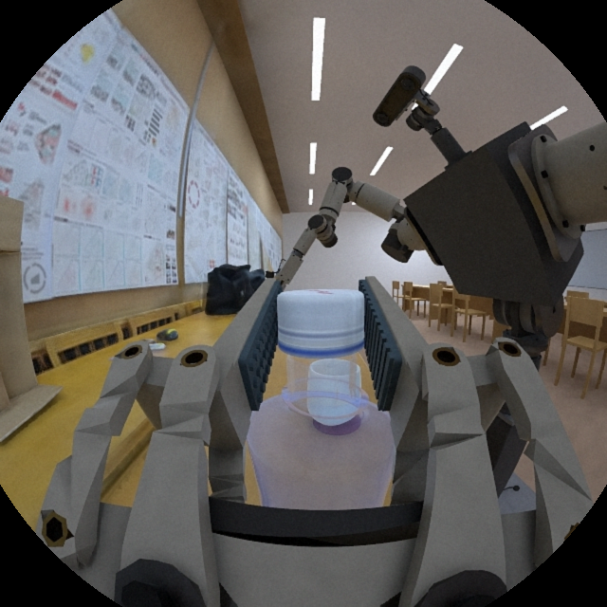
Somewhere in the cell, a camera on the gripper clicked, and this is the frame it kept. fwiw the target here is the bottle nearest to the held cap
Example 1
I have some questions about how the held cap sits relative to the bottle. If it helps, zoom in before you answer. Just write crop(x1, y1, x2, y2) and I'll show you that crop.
crop(250, 250, 390, 390)
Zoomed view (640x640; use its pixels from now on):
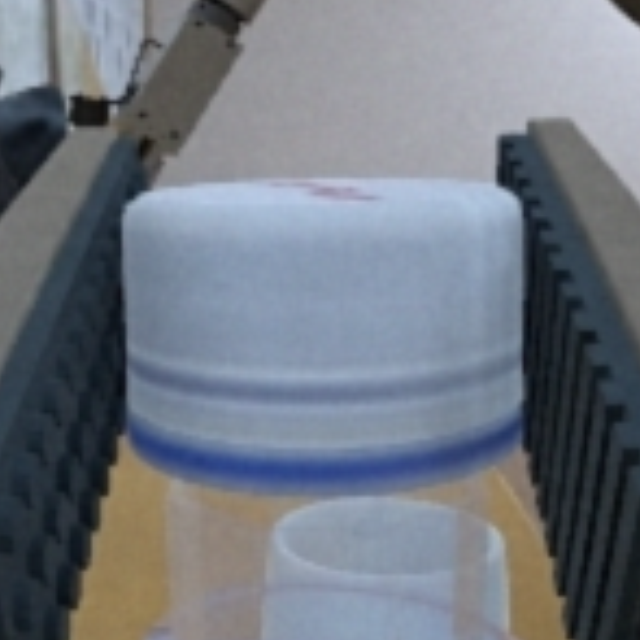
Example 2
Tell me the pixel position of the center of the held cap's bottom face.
[325, 433]
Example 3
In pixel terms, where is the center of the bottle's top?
[325, 477]
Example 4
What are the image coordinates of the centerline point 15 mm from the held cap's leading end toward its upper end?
[323, 259]
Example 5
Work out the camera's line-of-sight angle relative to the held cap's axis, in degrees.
74
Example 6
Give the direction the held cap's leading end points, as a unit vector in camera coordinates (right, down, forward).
[0.03, 0.99, 0.12]
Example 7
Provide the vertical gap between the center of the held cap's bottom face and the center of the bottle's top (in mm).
3
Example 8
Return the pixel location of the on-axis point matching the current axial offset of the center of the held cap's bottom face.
[324, 438]
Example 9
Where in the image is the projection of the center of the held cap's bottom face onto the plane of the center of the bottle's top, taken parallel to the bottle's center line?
[326, 471]
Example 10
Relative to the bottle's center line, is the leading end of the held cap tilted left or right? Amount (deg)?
0°
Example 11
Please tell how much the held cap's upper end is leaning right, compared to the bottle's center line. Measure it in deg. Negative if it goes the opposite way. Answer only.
0
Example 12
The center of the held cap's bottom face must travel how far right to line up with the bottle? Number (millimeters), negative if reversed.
0
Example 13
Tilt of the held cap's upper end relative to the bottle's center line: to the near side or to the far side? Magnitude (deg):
0°
